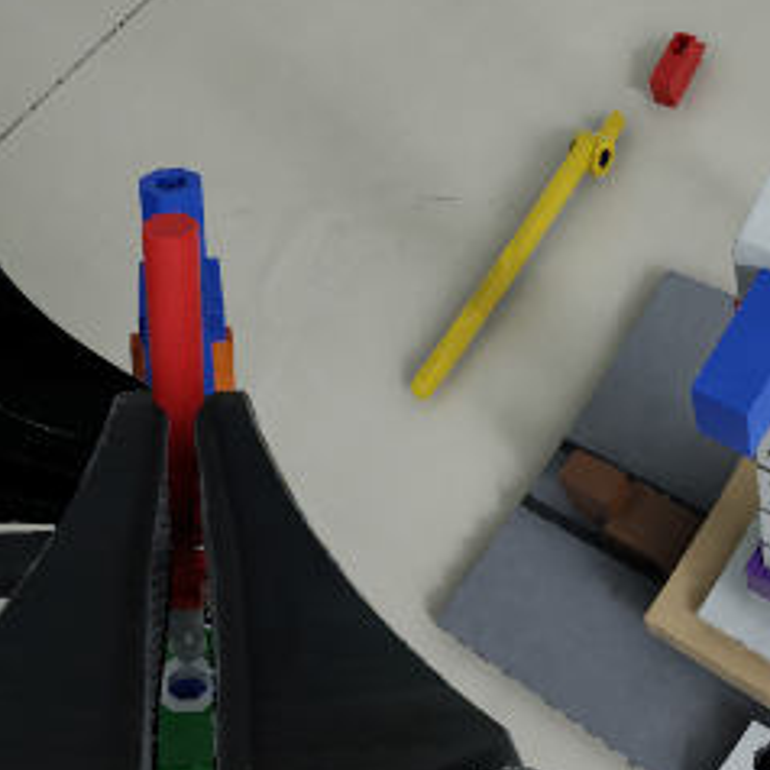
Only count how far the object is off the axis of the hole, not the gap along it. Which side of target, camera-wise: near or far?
Far.
